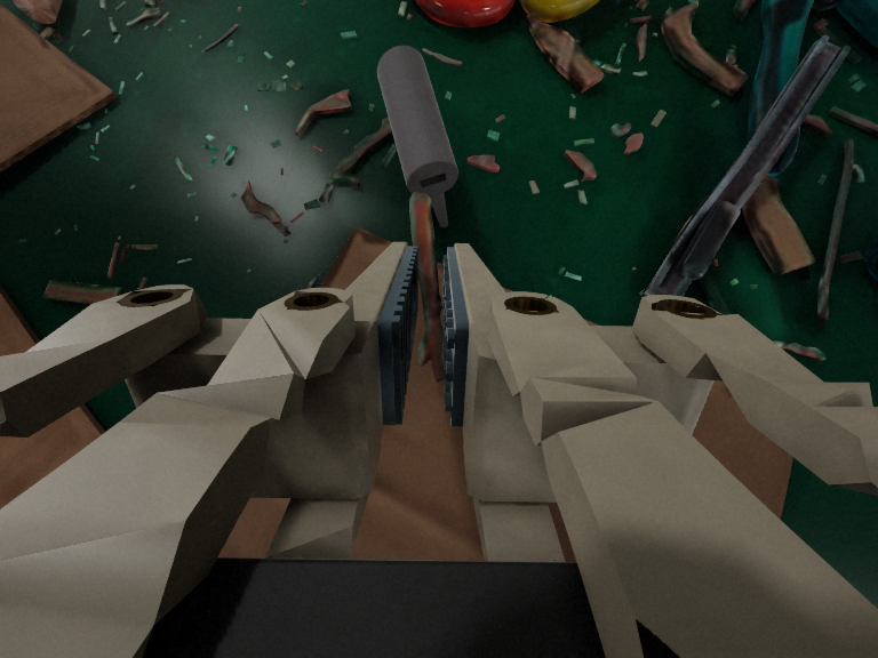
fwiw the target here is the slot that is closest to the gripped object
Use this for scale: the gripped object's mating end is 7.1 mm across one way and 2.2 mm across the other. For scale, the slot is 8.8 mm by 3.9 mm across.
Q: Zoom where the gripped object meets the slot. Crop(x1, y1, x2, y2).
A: crop(310, 130, 510, 330)
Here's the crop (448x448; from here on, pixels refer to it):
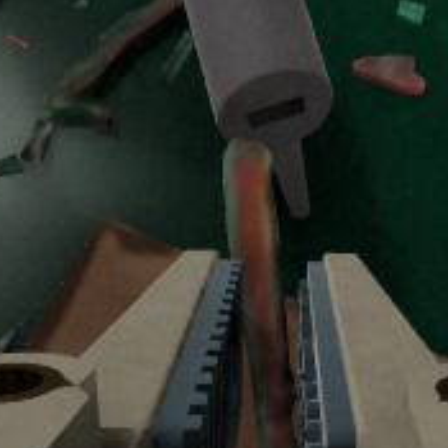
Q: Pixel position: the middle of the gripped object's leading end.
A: (243, 139)
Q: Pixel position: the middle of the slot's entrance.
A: (275, 113)
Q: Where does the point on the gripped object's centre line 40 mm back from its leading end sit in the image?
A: (274, 429)
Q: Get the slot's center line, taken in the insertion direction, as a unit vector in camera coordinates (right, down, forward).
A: [-0.25, -0.94, 0.24]
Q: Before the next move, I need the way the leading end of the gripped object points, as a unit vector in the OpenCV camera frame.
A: [-0.11, -0.99, 0.05]
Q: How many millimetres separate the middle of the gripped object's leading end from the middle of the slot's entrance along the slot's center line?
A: 8.3 mm
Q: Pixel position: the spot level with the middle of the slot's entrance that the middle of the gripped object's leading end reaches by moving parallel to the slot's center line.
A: (229, 88)
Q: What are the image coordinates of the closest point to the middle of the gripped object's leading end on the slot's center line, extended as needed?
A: (289, 161)
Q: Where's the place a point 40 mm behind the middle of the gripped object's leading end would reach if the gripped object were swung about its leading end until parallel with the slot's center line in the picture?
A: (318, 411)
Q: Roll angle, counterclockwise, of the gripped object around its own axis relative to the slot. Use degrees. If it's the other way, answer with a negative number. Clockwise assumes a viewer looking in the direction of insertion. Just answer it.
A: 1
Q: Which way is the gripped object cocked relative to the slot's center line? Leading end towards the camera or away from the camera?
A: Towards
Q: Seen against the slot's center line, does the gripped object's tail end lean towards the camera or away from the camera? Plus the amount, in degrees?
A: Away, 10 deg
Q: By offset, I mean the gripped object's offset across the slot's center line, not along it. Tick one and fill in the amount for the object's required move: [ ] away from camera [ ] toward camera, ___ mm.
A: Away from camera, 8.2 mm
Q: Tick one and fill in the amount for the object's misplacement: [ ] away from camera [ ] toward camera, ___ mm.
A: Toward camera, 8.2 mm
